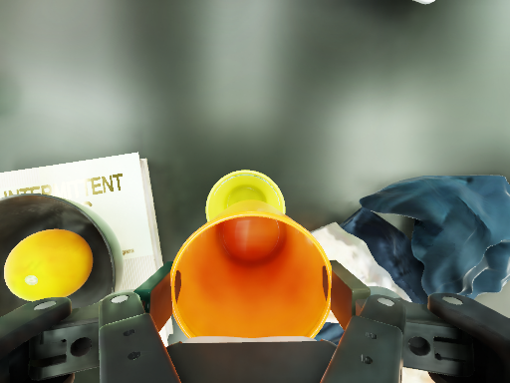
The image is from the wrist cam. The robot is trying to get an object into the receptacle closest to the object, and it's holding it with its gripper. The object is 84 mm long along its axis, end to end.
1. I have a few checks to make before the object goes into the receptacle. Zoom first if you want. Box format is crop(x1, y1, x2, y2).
crop(130, 120, 340, 330)
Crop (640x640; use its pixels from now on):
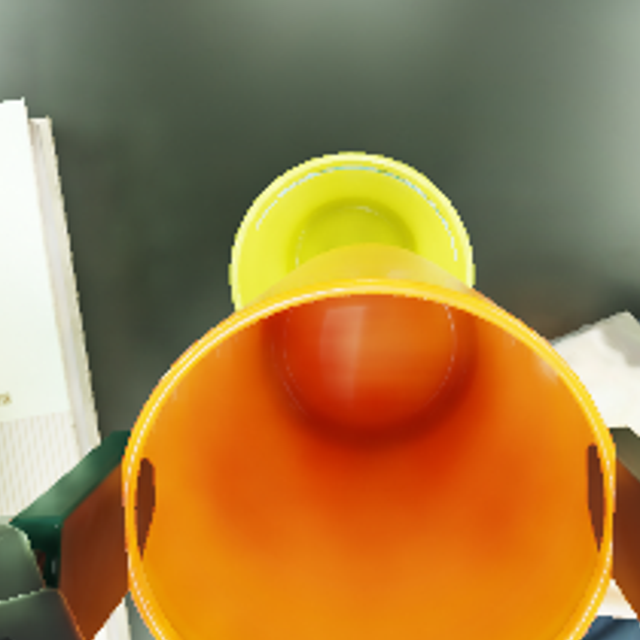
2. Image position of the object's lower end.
(368, 344)
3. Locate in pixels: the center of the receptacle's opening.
(352, 274)
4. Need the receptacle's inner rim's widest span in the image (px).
230 px
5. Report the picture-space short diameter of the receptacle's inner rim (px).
227 px
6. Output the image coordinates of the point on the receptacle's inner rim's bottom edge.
(352, 389)
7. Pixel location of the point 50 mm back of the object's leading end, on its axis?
(370, 428)
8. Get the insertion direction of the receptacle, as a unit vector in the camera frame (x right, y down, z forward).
[-0.04, 0.01, 1.00]
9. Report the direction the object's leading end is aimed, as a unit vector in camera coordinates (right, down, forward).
[-0.02, -0.16, 0.99]
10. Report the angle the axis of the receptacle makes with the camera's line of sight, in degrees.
4 degrees
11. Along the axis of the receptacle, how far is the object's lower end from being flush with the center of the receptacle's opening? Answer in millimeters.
Can't tell exactly from nearly end-on: about 34 to 58 mm. A side view would settle it.
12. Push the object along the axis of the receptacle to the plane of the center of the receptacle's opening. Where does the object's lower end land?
(366, 325)
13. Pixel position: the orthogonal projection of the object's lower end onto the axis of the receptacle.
(352, 283)
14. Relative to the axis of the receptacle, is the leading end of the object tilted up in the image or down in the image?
up
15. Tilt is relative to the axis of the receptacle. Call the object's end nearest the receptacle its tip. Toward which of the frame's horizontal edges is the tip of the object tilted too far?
Toward the top edge
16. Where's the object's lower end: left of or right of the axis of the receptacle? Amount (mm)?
right, 4.3 mm
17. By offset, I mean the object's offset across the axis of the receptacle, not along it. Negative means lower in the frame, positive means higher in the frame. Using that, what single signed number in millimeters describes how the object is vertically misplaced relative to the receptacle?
-16.4 mm
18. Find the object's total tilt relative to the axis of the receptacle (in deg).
10 degrees
